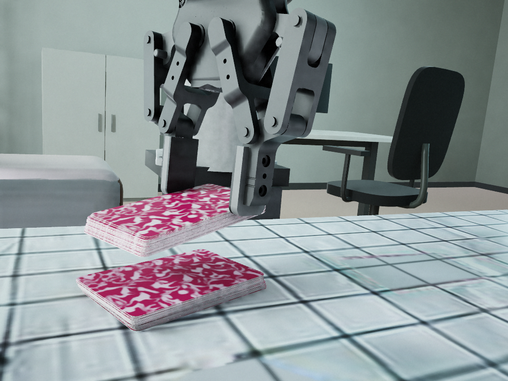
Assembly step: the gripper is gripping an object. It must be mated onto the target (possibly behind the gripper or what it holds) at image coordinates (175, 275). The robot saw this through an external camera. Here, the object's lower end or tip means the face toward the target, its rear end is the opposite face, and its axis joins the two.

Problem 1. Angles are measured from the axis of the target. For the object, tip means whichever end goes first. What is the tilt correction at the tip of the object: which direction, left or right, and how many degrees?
Left, 6.3°

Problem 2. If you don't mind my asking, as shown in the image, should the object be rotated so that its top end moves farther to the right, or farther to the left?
Its top end should move 6.3° farther to the right.

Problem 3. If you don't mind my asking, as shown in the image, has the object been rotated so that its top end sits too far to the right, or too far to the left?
Its top end sits 6.3° too far to the left.

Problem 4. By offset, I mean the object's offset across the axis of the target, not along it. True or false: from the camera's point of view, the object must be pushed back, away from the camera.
False

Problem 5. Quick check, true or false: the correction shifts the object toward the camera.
True

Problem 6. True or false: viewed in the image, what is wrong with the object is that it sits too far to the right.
True

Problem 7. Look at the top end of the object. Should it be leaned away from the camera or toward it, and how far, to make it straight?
Away from the camera, 3.7 degrees

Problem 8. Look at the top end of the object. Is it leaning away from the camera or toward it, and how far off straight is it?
Toward the camera, 3.7 degrees
